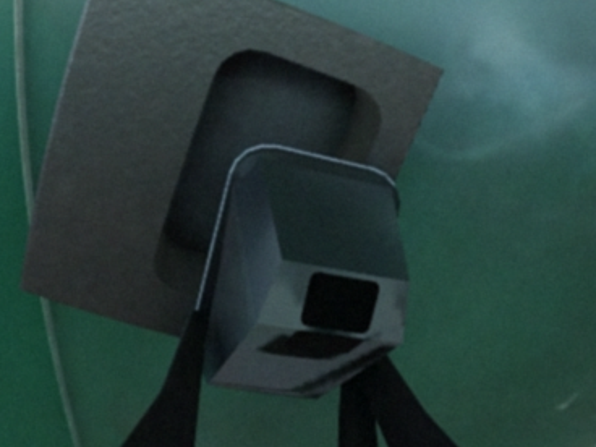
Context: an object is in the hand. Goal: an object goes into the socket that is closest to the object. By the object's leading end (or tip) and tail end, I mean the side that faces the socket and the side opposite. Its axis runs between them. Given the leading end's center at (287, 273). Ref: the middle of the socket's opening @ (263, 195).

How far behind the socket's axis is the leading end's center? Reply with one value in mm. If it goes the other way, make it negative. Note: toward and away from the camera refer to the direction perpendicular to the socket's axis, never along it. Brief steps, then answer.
Leading end at (287, 273), socket at (263, 195)
Gap along the axis ≈ 3.8 mm
Pushed straight in, it lands at (286, 266)
Its miss has a component of 73.7 px away from the viewer
Scale that way ≈ 3.29 px/mm
Offset = 73.7 / 3.29 = 22.4 mm
Final answer: 22.4
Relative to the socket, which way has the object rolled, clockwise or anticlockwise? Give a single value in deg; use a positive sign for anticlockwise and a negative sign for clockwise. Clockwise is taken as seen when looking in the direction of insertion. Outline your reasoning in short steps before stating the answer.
Across its leading end, its midline runs from (207, 258) to (362, 285)
Matched to the socket, that would run from (210, 251) to (359, 292)
So it's rolled about 6° anticlockwise
Final answer: 6
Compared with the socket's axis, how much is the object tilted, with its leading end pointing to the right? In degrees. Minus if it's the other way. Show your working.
Leading end at (287, 273)
30 mm back along its center line: (301, 342)
If it were straight, that would be at (304, 339)
The difference has a component of 3.1 px to the left
At about 4.42 px/mm, that's 3.1 / 4.42 = 0.7 mm
Its tail end leans asin(0.7 / 30) = 1° that way, so its leading end points to the right
Final answer: 1
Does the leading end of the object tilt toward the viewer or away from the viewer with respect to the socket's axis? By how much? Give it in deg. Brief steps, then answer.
Leading end at (287, 273)
30 mm back along its center line: (301, 342)
If it were straight, that would be at (304, 339)
The difference has a component of 2.5 px away from the viewer
At about 3.39 px/mm, that's 2.5 / 3.39 = 0.7 mm
Its tail end leans asin(0.7 / 30) = 1° that way, so its leading end points toward the viewer
Final answer: 1° toward
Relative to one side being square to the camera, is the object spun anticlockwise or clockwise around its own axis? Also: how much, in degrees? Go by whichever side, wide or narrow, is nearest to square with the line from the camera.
25° clockwise
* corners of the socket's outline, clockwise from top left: (227, 38), (393, 100), (293, 322), (145, 282)
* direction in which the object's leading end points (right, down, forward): [-0.12, -0.37, 0.92]
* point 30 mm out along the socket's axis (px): (274, 250)
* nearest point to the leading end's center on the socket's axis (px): (264, 201)
